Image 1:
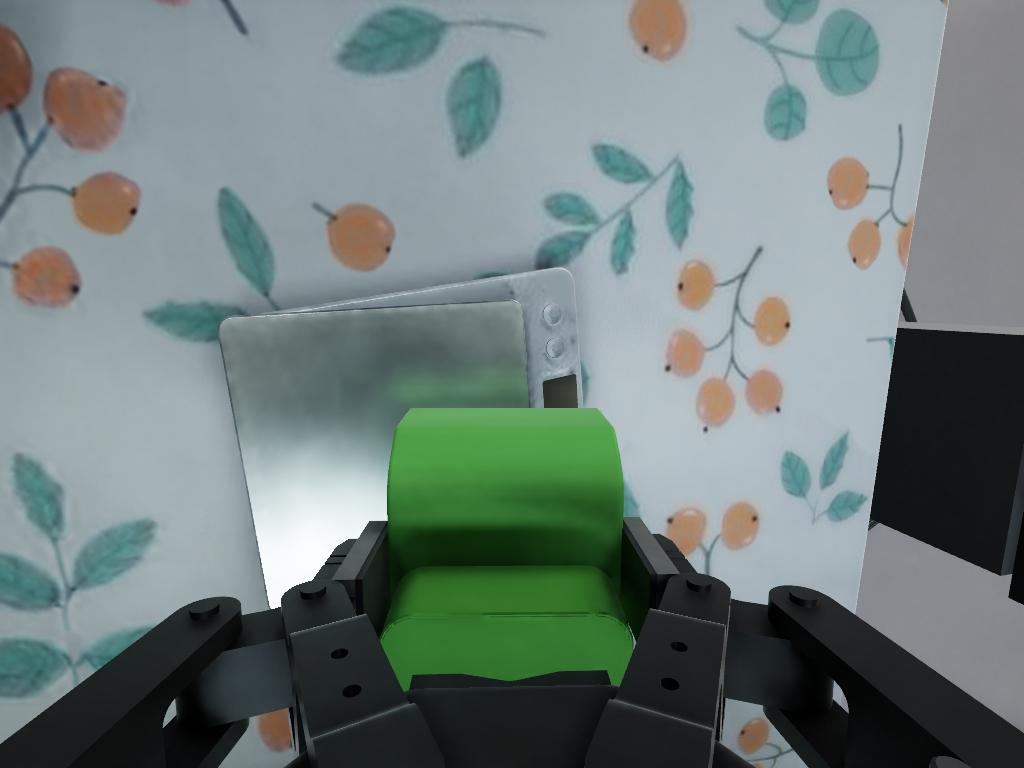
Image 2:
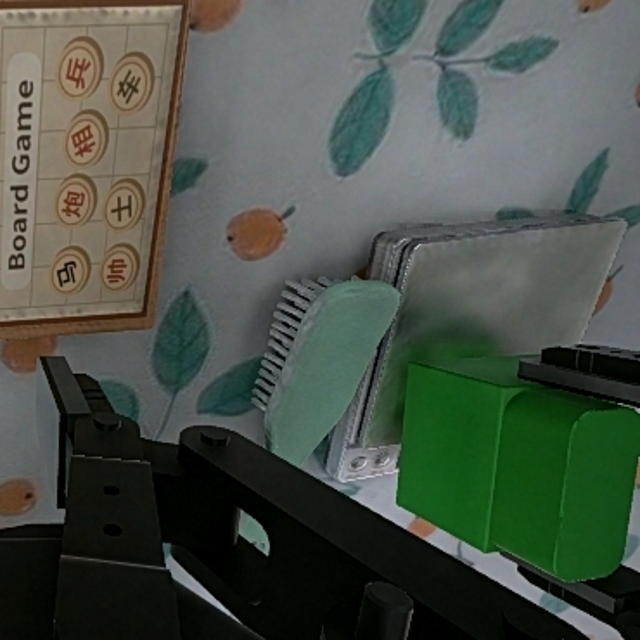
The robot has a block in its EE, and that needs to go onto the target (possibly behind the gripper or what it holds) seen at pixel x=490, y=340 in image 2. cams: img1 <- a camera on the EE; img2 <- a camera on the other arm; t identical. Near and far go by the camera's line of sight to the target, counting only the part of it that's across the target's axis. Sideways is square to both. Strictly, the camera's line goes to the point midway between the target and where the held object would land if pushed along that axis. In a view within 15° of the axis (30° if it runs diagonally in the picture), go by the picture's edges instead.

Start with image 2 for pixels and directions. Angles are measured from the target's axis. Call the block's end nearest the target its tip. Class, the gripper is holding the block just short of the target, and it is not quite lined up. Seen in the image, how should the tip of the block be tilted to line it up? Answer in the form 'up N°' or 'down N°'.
up 12°

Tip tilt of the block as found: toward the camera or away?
As found, the tip is tilted 7° away from the camera.

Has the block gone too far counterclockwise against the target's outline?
No

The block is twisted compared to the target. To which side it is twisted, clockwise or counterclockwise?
Clockwise

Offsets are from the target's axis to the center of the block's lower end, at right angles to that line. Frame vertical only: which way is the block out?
Toward the bottom

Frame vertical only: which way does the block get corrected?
Toward the top

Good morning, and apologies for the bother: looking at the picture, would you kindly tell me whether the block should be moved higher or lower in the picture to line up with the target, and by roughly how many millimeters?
Higher, by 37 mm
